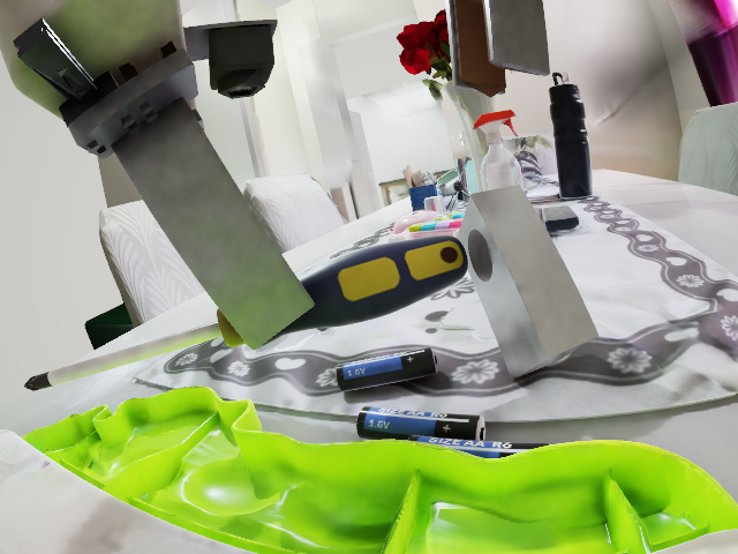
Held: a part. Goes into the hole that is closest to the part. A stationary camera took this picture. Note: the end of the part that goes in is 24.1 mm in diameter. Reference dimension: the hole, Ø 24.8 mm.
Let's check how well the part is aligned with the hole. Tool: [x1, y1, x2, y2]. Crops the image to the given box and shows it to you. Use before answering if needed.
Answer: [220, 110, 520, 410]
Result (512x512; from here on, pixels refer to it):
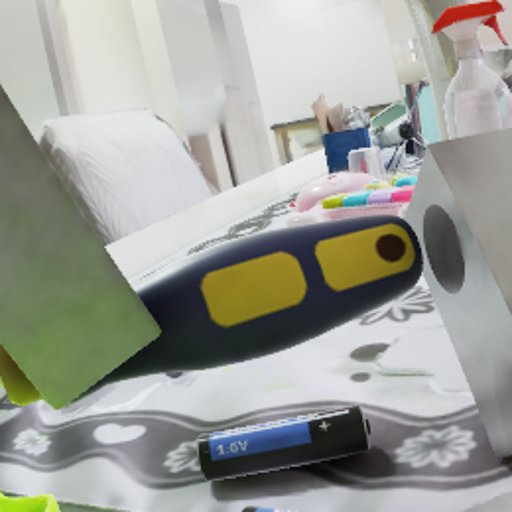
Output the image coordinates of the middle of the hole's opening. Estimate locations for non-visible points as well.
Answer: [442, 249]
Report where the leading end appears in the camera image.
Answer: [404, 250]
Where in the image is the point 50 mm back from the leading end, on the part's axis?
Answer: [236, 301]
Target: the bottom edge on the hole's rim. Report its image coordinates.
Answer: [453, 294]
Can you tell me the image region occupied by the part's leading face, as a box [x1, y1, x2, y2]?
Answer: [384, 214, 427, 285]
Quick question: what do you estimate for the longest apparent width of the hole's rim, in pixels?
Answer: 92 px
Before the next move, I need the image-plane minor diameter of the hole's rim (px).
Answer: 36 px
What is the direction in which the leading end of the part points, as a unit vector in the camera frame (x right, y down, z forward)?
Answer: [0.91, -0.27, 0.32]
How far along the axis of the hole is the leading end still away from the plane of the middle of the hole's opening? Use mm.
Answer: 9.0 mm
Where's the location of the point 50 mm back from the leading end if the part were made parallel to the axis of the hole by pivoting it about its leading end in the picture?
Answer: [226, 295]
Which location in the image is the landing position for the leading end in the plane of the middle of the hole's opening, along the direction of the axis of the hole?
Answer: [434, 242]
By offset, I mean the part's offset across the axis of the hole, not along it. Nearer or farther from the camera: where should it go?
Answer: nearer
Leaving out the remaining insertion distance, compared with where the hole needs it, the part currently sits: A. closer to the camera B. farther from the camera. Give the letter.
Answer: B
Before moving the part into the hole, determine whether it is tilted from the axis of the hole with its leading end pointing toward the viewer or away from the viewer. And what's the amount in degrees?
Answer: away, 13 deg
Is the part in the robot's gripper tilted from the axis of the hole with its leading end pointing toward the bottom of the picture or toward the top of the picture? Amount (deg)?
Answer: up, 2 deg
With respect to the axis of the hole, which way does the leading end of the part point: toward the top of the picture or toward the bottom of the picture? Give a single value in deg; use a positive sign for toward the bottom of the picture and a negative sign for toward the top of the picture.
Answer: -2
